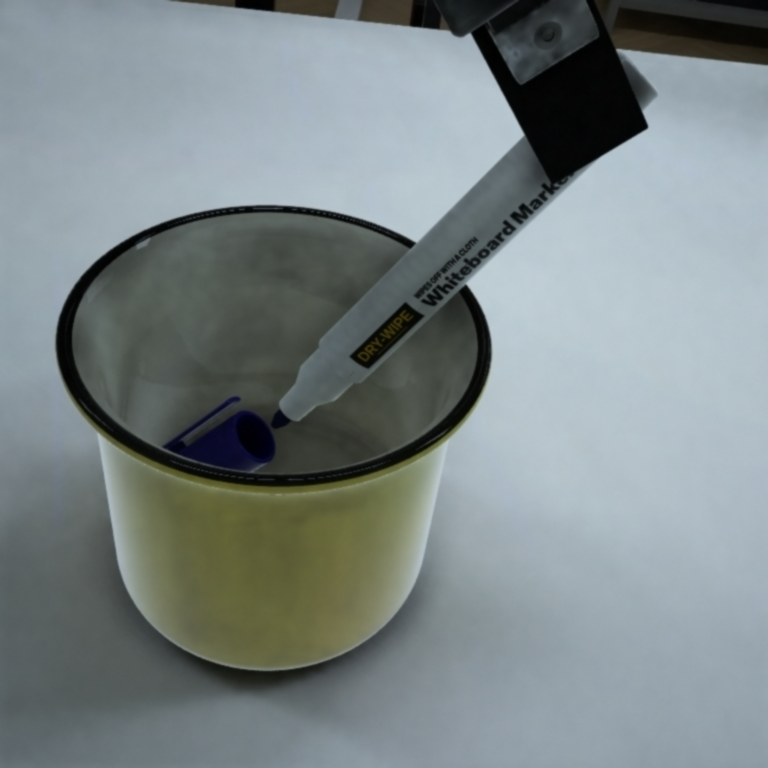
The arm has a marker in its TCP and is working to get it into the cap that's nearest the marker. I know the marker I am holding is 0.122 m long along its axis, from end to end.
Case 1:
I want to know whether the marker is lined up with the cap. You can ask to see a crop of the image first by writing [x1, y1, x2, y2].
[190, 350, 360, 520]
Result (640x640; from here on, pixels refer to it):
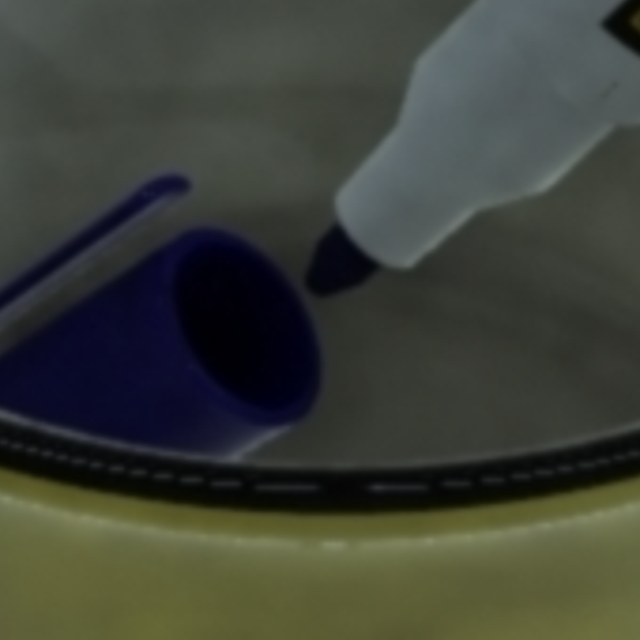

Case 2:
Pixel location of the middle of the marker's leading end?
(311, 290)

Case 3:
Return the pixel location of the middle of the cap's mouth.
(244, 325)

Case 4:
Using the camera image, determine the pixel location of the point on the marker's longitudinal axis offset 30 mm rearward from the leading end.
(585, 23)

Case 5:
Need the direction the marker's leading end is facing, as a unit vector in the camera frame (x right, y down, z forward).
[-0.67, 0.61, 0.42]

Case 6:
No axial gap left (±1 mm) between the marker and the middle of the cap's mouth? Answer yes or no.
No

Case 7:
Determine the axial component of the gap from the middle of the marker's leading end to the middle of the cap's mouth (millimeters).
4.6 mm

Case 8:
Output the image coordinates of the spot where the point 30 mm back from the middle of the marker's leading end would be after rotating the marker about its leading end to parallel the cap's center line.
(628, 93)

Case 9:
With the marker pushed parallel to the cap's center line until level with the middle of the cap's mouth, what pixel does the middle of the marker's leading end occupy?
(266, 318)

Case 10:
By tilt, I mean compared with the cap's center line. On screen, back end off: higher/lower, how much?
Higher, 10.4°

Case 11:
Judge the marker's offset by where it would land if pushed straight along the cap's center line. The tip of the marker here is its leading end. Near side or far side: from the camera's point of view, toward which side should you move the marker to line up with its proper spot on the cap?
Near side
